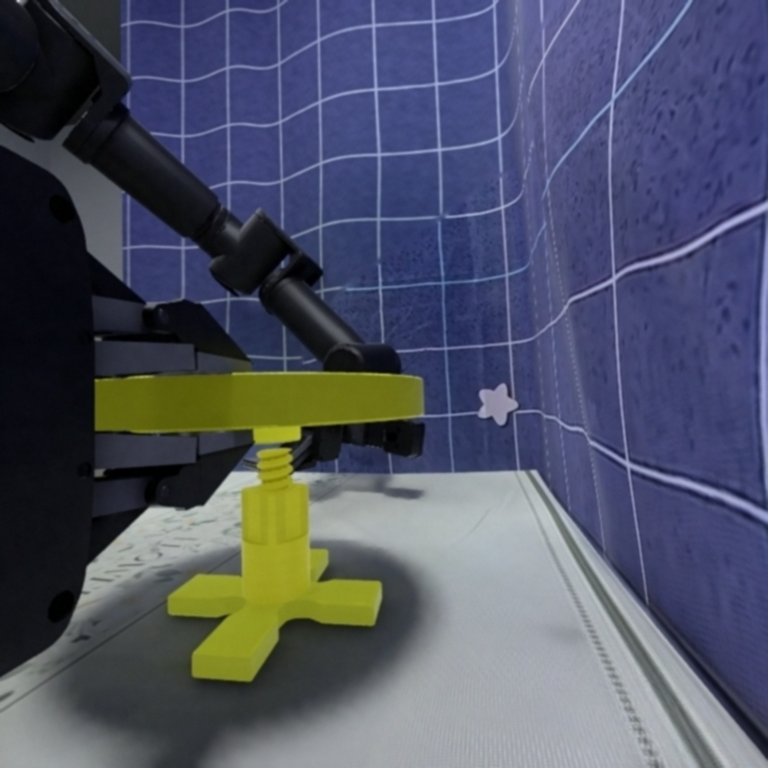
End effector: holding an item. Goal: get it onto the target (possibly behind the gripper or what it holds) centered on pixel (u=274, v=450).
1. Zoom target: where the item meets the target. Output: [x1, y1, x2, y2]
[220, 360, 330, 470]
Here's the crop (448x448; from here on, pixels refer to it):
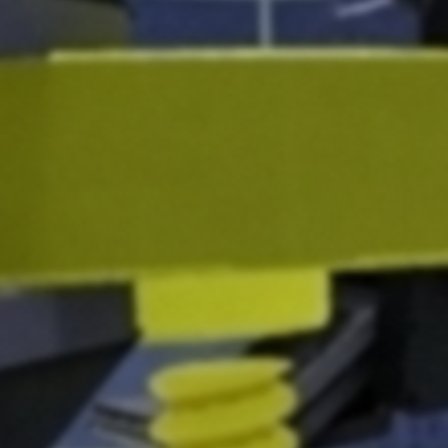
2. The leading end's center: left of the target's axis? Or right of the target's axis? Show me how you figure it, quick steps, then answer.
Leading end at (187, 329), target at (222, 368)
Gap along the axis ≈ 7.2 mm
Pushed straight on, it lands at (188, 377)
Its miss has a component of 33.7 px left
Scale that way ≈ 6.82 px/mm
Offset = 33.7 / 6.82 = 4.9 mm
Answer: left
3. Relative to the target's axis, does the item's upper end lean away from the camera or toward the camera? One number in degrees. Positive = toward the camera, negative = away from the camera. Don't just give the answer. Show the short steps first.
If it were straight, the item would be seen about 84° from end-on
It's seen about 85° from end-on
Its upper end leans 85 - 84 = 1° away from the camera, so its leading end points toward the camera
Answer: -1
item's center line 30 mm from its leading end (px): (183, 129)
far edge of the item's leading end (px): (189, 318)
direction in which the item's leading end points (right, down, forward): [0.03, 1.00, -0.05]
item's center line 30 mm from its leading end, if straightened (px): (184, 129)
